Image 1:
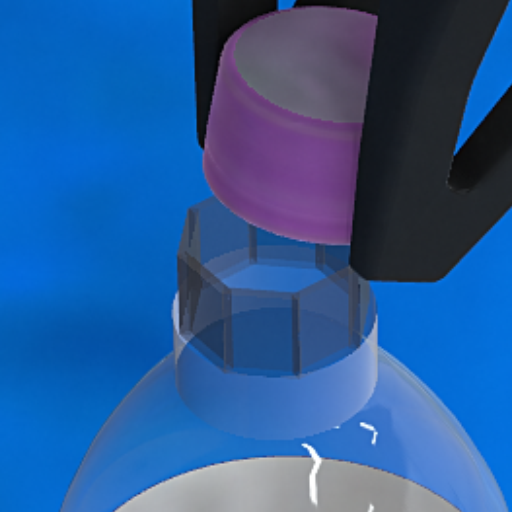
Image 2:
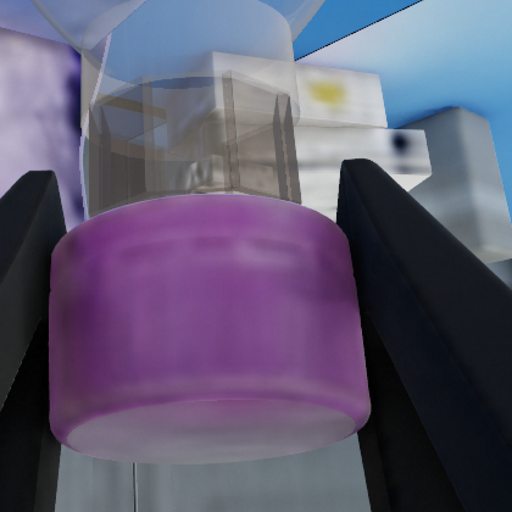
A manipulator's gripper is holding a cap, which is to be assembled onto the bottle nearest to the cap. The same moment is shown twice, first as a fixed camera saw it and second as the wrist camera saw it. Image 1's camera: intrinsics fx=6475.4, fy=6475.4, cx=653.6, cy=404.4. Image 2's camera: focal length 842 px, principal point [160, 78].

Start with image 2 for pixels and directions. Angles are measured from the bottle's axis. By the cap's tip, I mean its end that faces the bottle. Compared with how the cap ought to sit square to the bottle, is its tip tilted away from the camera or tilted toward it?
Away from the camera
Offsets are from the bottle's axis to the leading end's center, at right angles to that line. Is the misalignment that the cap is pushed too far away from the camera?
No
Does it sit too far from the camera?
No.
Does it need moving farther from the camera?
Yes.
